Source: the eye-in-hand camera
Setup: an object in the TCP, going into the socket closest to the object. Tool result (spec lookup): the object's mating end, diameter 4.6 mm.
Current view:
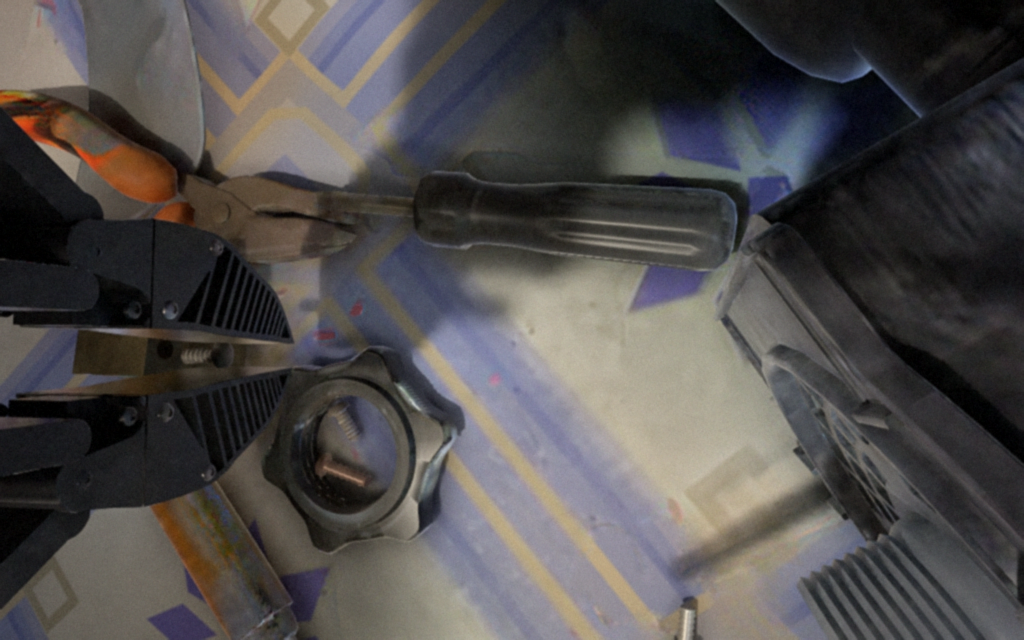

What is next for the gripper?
Tilt the object's rear end 3° down in the image and 5° toward the camera, pivoting on its leading end. Shift the object 2.1 mm up in the image and 4.7 mm away from the camera. Then guide it straight in.

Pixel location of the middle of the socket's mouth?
x=165, y=349

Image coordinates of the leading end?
x=181, y=356

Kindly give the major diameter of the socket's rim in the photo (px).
20 px

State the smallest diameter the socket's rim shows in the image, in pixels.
17 px

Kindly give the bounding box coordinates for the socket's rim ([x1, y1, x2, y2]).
[156, 339, 173, 359]

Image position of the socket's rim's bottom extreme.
x=164, y=359

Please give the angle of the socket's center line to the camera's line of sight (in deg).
43°

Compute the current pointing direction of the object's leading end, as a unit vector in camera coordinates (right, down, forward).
[-0.98, 0.05, 0.19]

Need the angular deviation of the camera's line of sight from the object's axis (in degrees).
50°

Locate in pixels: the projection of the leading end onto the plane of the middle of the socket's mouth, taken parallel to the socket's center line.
x=151, y=355

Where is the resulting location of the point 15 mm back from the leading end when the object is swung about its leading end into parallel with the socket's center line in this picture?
x=221, y=357

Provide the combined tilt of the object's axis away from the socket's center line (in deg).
6°
